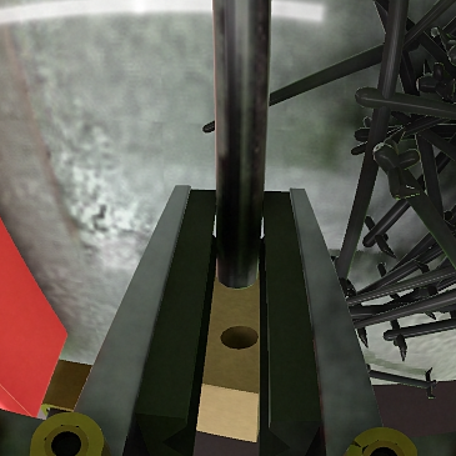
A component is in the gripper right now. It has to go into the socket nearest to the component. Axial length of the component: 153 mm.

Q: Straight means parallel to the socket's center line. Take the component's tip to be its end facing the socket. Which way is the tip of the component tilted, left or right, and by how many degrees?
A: Left, 4 degrees
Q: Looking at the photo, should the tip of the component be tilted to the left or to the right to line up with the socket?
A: To the right.
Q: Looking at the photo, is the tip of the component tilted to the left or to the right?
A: To the left.
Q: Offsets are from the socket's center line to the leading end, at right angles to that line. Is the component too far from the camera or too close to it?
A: Too close to the camera, by 3.7 mm.
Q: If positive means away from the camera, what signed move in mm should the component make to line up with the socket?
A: +3.7 mm
